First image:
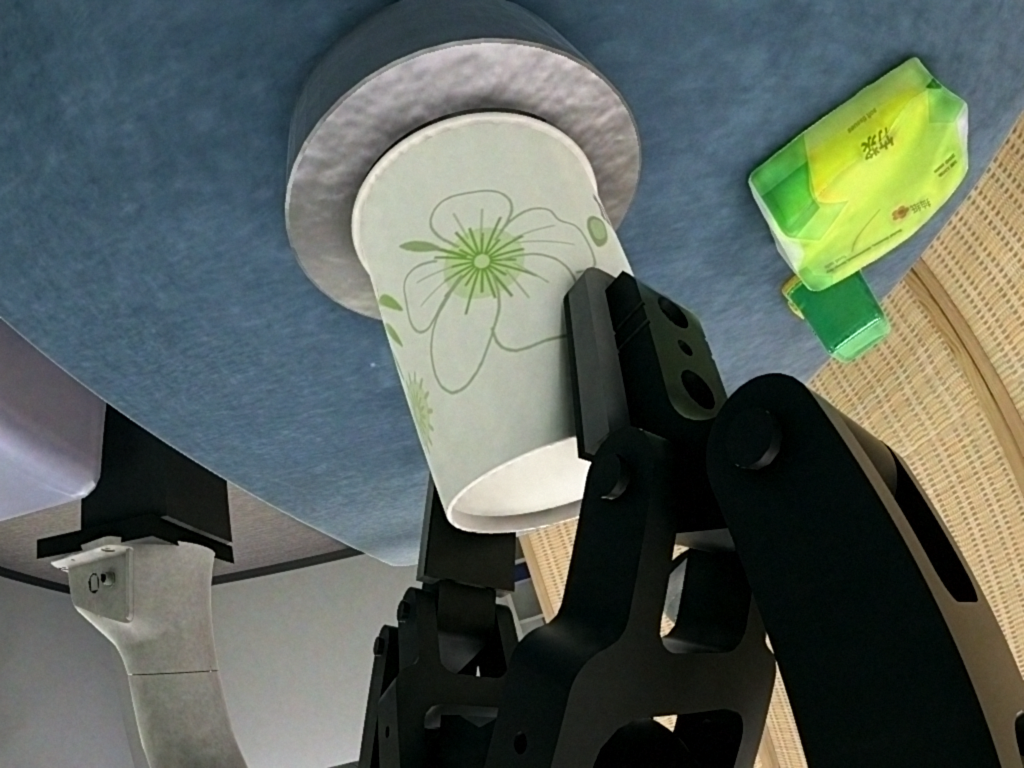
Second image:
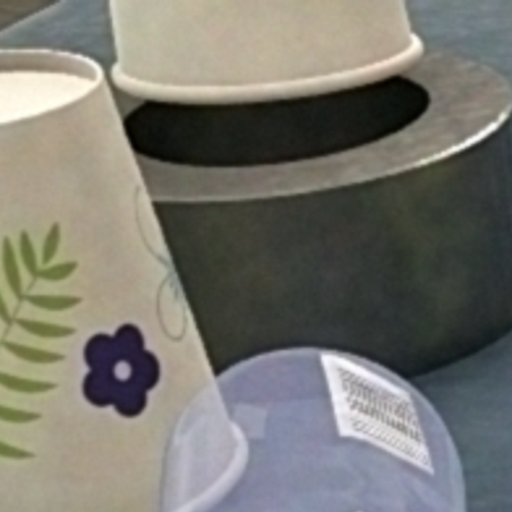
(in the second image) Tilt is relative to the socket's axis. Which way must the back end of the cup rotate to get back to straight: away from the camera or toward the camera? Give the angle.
Toward the camera, 4°
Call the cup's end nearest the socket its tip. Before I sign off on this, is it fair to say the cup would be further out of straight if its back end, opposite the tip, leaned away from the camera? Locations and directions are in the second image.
Yes
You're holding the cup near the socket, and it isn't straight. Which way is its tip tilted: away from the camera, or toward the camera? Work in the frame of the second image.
toward
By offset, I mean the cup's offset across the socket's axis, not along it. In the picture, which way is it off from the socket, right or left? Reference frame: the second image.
right
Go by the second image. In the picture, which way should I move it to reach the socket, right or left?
left
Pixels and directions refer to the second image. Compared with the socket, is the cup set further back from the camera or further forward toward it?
Further back
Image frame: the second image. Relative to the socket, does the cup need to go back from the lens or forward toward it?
Forward toward the lens, 3.9 mm.
